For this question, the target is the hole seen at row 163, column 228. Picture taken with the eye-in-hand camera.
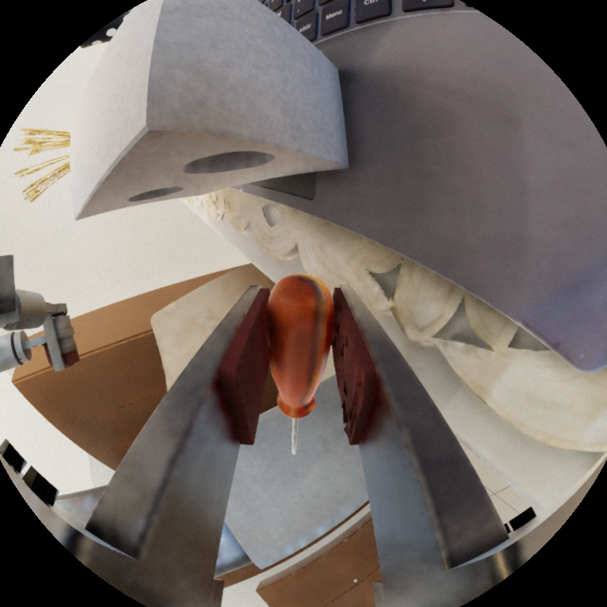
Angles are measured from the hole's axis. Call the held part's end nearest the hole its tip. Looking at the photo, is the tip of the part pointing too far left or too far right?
It's pointing too far right.

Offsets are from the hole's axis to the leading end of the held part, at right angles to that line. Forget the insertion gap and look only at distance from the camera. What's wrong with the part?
Too close to the camera.

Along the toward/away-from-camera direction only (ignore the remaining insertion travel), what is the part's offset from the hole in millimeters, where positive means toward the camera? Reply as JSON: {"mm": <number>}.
{"mm": 6.3}

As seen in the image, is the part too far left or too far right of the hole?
Too far right

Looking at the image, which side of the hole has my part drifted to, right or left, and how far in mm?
Right, 15.6 mm

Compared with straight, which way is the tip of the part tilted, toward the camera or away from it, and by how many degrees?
Toward the camera, 14°

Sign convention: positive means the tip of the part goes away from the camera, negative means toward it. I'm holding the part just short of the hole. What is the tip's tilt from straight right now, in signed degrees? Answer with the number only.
-14

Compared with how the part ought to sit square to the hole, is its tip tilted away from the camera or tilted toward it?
Toward it
